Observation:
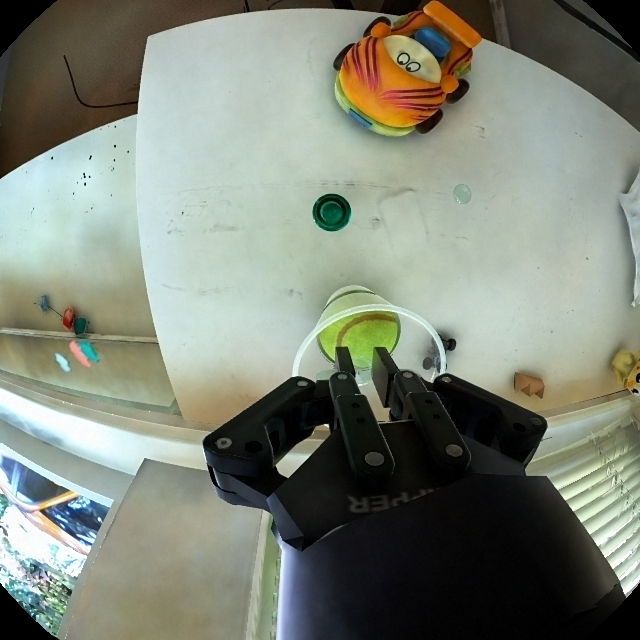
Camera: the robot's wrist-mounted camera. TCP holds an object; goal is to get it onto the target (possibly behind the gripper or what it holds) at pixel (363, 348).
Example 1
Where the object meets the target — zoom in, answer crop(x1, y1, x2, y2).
crop(290, 300, 390, 400)
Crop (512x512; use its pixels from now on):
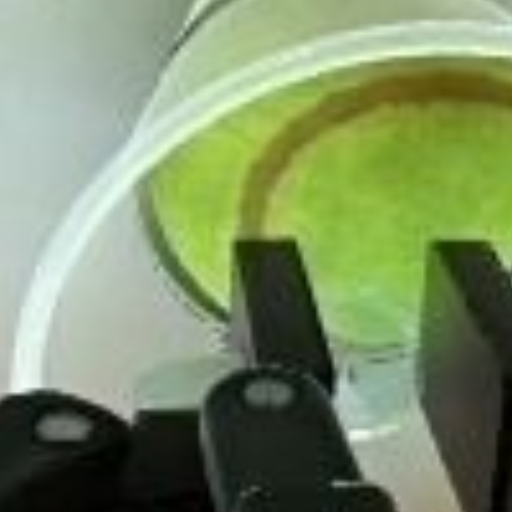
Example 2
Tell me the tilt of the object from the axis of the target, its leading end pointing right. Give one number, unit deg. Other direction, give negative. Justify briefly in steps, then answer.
Leading end at (348, 354)
10 mm back along its center line: (360, 394)
If it were straight, that would be at (357, 401)
The difference has a component of 3.9 px right
At about 8.5 px/mm, that's 3.9 / 8.5 = 0.5 mm
Its tail end leans asin(0.5 / 10) = 3° that way, so its leading end points left
Answer: -3
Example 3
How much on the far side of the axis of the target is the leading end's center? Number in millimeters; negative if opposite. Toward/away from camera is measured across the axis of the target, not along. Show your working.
Leading end at (348, 354), target at (376, 248)
Gap along the axis ≈ 28.0 mm
Pushed straight on, it lands at (324, 242)
Its miss has a component of 18.7 px towards the camera
Scale that way ≈ 6.11 px/mm
Offset = 18.7 / 6.11 = 3.1 mm
Answer: -3.1
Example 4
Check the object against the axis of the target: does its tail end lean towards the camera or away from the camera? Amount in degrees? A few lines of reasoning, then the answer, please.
Leading end at (348, 354)
10 mm back along its center line: (360, 394)
If it were straight, that would be at (357, 401)
The difference has a component of 5.4 px towards the camera
At about 6.78 px/mm, that's 5.4 / 6.78 = 0.8 mm
Its tail end leans asin(0.8 / 10) = 5° that way, so its leading end points away from the camera
Answer: towards, 5°
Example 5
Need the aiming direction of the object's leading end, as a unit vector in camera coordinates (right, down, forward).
[-0.03, -0.33, 0.94]
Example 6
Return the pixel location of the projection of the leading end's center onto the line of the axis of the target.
(406, 360)
